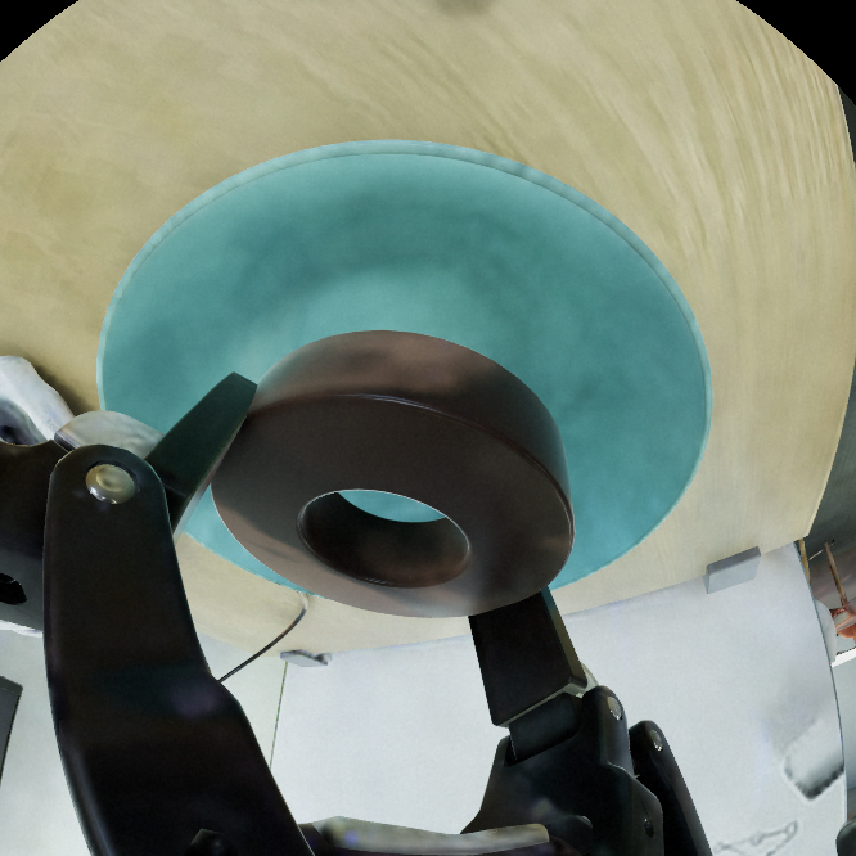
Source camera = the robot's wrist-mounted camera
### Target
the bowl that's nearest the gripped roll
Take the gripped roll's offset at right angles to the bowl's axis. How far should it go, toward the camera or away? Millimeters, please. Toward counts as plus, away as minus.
-17.4 mm
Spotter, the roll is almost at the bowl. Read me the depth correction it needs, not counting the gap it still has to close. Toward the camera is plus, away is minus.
-17.4 mm
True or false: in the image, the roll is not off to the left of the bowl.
True
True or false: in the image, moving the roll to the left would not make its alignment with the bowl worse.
True
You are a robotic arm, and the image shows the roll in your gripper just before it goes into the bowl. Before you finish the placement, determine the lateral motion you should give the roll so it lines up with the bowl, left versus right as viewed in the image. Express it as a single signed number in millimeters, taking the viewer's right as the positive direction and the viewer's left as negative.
-1.5 mm
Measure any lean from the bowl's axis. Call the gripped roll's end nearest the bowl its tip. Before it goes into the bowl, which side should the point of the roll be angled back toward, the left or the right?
It should be angled back toward the left.
